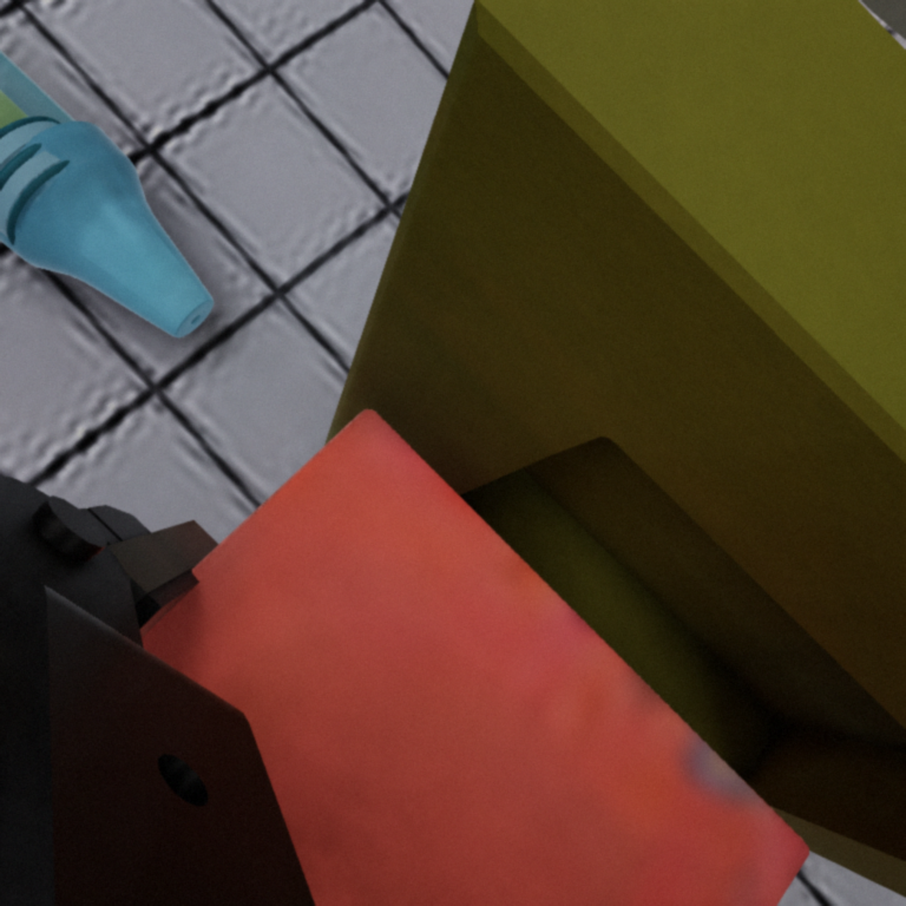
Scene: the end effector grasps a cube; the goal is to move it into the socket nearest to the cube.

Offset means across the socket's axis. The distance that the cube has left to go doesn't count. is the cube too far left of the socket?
yes

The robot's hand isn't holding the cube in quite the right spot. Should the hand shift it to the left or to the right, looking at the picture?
It should shift it to the right.

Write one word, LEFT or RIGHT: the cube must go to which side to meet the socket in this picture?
RIGHT

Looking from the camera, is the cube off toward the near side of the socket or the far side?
Far side

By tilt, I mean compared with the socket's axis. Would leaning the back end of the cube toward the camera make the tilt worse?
Yes

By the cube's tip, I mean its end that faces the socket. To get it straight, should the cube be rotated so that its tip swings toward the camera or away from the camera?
Toward the camera
